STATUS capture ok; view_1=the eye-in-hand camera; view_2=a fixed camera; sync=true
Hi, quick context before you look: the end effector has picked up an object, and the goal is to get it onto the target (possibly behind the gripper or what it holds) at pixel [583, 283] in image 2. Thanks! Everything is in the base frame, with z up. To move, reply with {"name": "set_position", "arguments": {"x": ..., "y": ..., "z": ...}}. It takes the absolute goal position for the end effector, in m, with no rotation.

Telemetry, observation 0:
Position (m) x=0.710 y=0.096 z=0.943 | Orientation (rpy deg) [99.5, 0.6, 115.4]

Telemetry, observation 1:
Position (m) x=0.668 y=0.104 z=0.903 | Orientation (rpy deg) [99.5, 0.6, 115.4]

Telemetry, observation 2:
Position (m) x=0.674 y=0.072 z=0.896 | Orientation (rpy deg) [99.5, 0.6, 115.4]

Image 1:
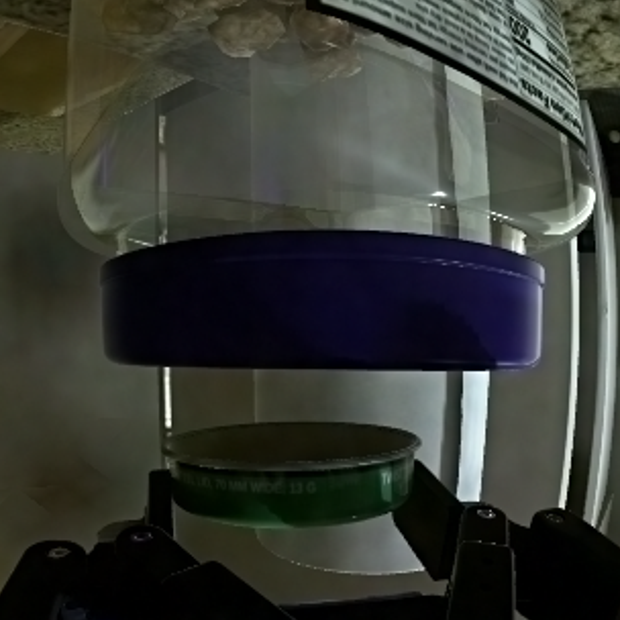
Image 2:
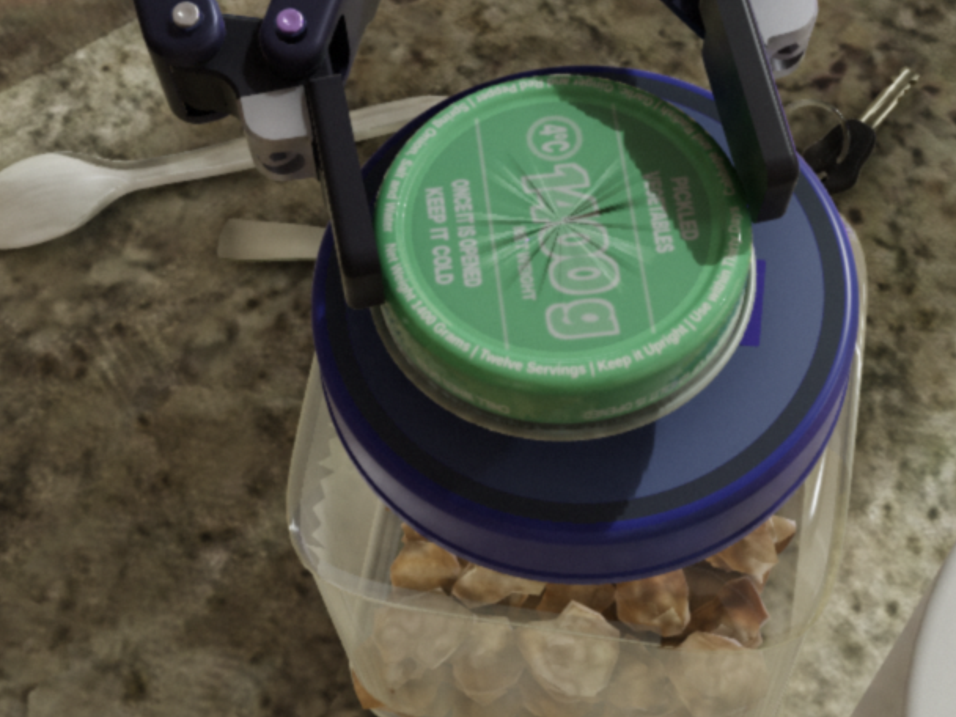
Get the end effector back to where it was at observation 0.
{"name": "set_position", "arguments": {"x": 0.710, "y": 0.096, "z": 0.943}}
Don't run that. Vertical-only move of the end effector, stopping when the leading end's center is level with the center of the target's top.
{"name": "set_position", "arguments": {"x": 0.674, "y": 0.072, "z": 0.873}}
